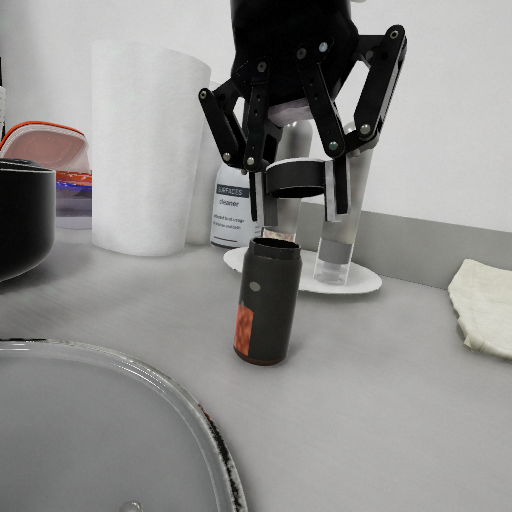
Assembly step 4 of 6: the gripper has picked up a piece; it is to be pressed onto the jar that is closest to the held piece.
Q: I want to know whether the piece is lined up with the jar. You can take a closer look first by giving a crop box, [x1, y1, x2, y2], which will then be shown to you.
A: [220, 160, 360, 300]
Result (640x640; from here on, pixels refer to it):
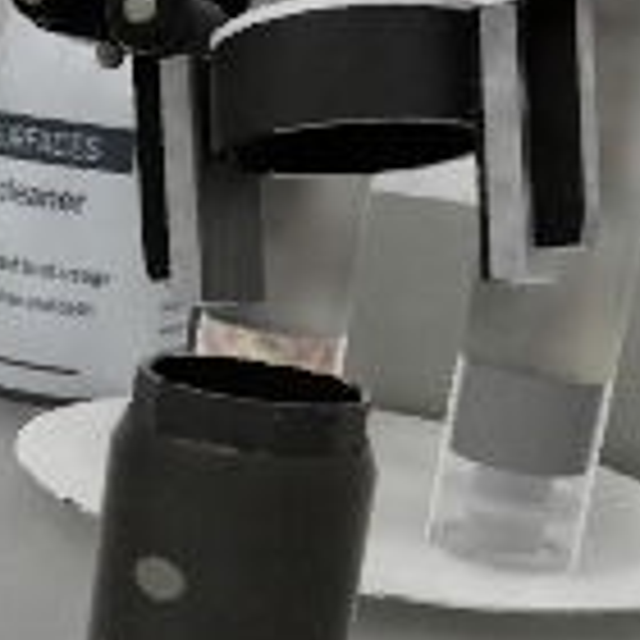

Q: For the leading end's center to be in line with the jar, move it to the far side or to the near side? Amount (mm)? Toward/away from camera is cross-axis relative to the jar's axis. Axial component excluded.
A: Unclear from this view: somewhere between 11.0 mm to the near side and 5.0 mm to the far side. A closer look or another angle would help.

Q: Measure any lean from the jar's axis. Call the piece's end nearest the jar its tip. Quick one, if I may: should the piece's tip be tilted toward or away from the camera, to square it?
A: Away

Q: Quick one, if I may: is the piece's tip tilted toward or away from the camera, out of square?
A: Toward

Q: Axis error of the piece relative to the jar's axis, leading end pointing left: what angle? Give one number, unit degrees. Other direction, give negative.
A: -11

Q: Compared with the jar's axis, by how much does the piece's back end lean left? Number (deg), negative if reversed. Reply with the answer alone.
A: +11
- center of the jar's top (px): [254, 379]
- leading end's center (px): [356, 150]
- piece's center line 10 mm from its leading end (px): [354, 81]
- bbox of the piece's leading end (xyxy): [214, 117, 502, 177]
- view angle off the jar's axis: 80°
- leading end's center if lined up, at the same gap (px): [289, 141]
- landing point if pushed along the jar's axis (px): [319, 386]
